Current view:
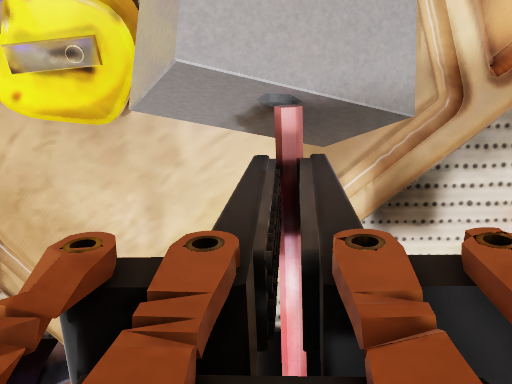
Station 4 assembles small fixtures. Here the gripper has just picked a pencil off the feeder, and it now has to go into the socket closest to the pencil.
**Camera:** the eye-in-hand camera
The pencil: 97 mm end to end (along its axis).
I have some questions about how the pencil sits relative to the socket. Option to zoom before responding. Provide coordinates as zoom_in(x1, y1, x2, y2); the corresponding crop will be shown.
zoom_in(180, 50, 370, 240)
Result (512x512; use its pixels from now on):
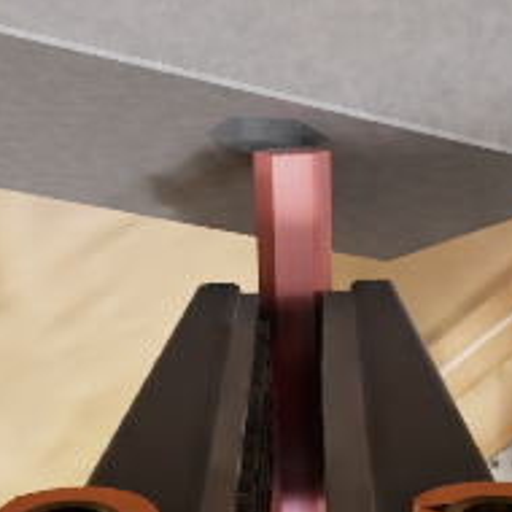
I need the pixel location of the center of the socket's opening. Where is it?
[267, 136]
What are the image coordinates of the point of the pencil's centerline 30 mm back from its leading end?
[298, 436]
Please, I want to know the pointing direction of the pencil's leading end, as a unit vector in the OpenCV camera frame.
[-0.04, -0.96, -0.27]
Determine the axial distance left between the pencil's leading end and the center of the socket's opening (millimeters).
2.1 mm
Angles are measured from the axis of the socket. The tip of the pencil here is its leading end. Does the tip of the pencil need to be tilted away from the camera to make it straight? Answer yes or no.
yes
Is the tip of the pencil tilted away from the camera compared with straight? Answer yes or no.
no
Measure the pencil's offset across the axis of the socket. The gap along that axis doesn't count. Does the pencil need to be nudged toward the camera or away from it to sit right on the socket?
Away from it
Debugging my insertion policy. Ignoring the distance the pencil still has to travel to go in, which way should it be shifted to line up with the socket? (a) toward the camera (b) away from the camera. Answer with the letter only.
b
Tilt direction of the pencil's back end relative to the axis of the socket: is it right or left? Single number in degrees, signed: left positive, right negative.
-5
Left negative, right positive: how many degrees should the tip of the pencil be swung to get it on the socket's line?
5°
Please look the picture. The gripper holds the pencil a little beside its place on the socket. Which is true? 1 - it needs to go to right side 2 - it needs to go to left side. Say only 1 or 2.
2
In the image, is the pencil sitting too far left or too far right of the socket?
Right
